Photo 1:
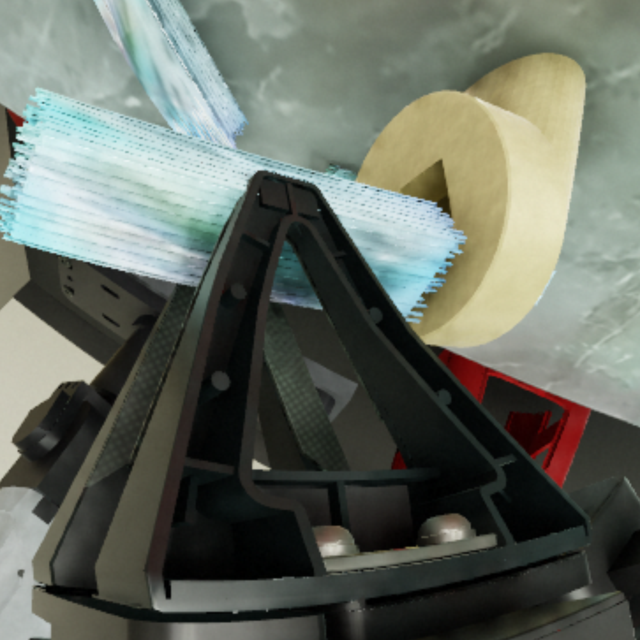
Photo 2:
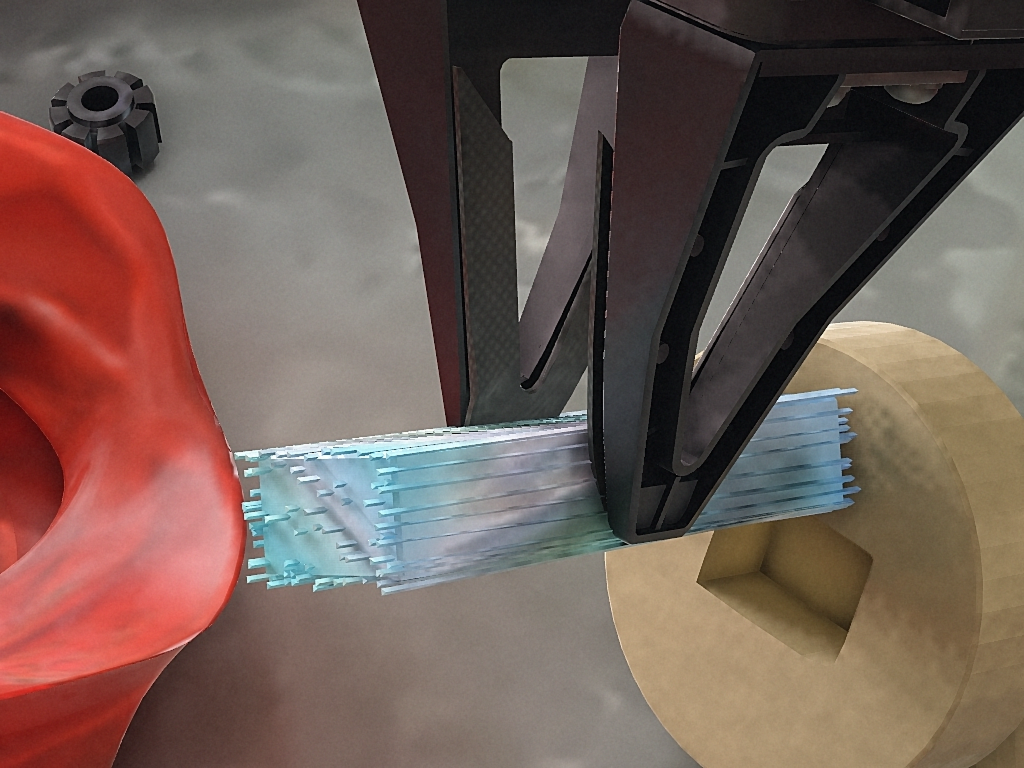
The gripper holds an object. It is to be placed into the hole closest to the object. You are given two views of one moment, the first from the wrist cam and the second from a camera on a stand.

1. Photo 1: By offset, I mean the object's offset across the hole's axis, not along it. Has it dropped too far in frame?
Yes
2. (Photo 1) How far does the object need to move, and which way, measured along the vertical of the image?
11.7 mm toward the top
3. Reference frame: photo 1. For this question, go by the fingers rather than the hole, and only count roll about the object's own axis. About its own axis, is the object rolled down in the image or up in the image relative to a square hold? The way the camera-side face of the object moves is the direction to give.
Up
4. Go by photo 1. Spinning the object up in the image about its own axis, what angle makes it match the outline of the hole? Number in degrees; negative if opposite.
-28.7
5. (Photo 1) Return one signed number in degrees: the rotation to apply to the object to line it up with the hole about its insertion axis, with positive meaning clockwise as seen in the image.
28.7
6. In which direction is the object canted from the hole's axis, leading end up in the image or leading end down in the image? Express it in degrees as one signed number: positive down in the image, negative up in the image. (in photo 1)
-0.7
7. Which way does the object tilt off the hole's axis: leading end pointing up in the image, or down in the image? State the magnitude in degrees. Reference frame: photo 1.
0.7° up
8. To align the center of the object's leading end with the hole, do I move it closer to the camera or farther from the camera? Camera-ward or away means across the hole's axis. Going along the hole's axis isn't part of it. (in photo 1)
Farther
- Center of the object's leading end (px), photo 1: [430, 263]
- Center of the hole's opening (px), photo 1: [413, 213]
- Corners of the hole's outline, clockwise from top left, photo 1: [379, 204], [441, 156], [454, 222], [386, 265]
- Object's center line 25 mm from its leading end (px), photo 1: [345, 247]
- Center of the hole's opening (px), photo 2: [784, 570]
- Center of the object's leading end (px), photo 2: [792, 449]
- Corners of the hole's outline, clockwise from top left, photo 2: [736, 465], [876, 556], [831, 676], [695, 583]
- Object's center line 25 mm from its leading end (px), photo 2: [681, 465]
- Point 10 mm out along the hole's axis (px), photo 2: [740, 578]
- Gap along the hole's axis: 1.3 mm
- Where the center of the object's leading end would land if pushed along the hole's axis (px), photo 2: [798, 449]
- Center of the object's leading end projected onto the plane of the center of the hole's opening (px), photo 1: [434, 264]
